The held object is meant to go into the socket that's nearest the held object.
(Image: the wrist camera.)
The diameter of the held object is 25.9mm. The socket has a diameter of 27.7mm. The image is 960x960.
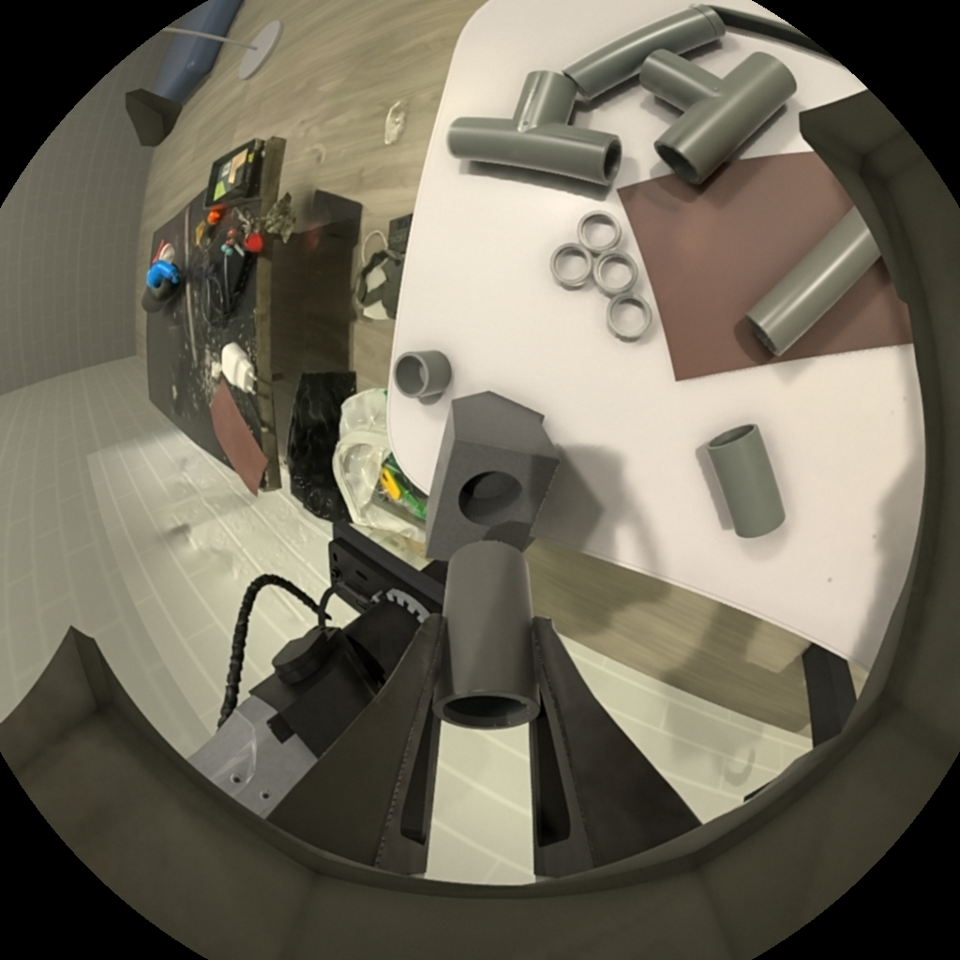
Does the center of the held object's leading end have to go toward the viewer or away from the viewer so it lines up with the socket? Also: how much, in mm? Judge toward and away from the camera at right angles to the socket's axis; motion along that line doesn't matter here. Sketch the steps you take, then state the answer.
Leading end at (488, 569), socket at (491, 499)
Gap along the axis ≈ 40.9 mm
Pushed straight in, it lands at (477, 497)
Its miss has a component of 4.3 px toward the viewer
Scale that way ≈ 1.97 px/mm
Offset = 4.3 / 1.97 = 2.2 mm
=> away, 2.2 mm

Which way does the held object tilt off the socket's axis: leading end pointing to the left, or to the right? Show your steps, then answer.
Leading end at (488, 569)
50 mm back along its center line: (486, 712)
If it were straight, that would be at (510, 711)
The difference has a component of 24.2 px to the left
At about 4.15 px/mm, that's 24.2 / 4.15 = 5.8 mm
Its back end leans asin(5.8 / 50) = 7° that way, so its leading end points to the right
=> right

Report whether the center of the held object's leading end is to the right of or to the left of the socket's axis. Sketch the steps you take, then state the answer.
Leading end at (488, 569), socket at (491, 499)
Gap along the axis ≈ 40.9 mm
Pushed straight in, it lands at (477, 497)
Its miss has a component of 13.8 px to the left
Scale that way ≈ 2.42 px/mm
Offset = 13.8 / 2.42 = 5.7 mm
=> left
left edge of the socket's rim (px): (458, 505)
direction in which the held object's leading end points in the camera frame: [0.02, -0.54, 0.84]
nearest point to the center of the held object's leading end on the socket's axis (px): (506, 570)
